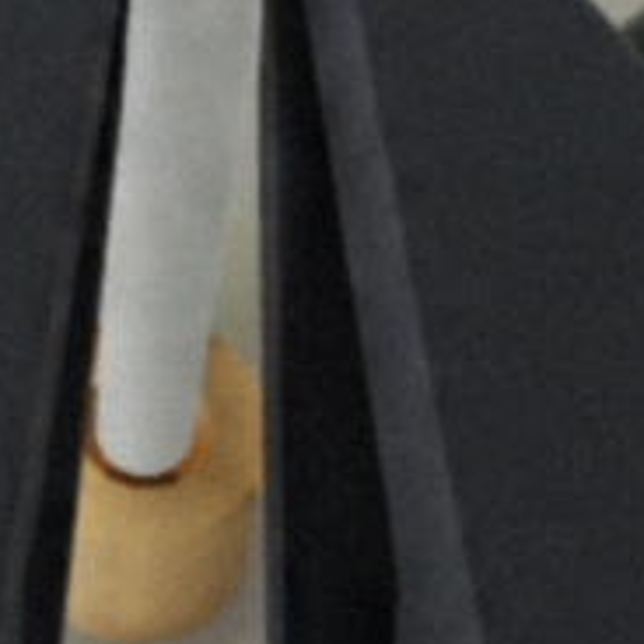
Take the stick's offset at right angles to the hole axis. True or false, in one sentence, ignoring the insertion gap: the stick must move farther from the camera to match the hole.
True, it must move farther from the camera.
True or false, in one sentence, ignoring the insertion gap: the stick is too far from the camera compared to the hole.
False, it is not too far from the camera.
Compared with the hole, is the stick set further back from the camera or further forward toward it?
Further forward
